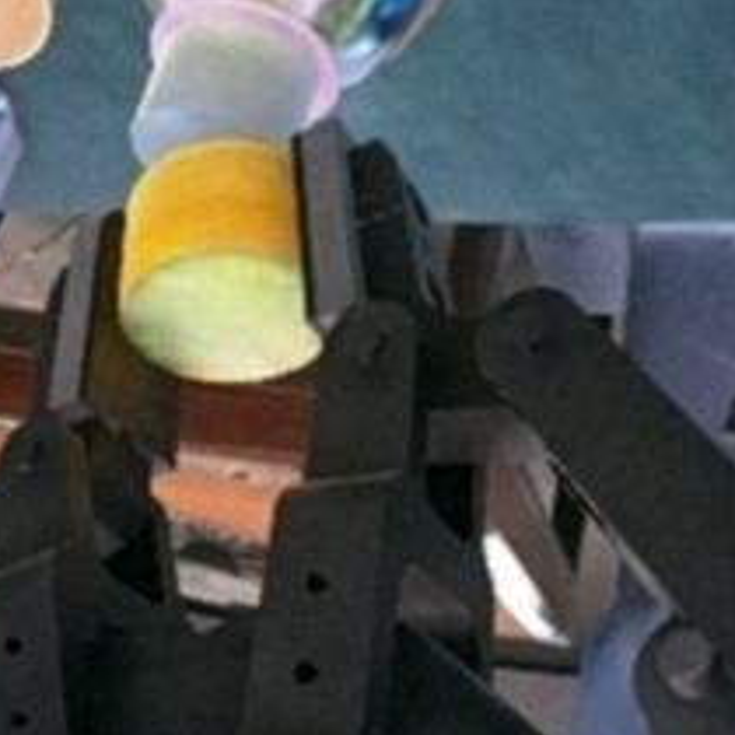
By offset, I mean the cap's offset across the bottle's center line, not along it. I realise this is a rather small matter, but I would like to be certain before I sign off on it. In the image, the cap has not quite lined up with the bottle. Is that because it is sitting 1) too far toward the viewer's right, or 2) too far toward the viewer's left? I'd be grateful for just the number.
1

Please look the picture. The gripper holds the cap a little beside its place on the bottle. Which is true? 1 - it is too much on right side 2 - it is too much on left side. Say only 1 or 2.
1

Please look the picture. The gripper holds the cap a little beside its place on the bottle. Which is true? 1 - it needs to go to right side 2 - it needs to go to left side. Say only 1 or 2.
2

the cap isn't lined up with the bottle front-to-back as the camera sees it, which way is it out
forward, toward the camera

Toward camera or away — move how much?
4 mm away from the camera.

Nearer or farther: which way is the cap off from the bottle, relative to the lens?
Nearer

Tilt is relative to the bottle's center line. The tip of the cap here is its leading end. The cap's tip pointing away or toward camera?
away

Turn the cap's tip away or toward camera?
toward

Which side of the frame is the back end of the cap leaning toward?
Right
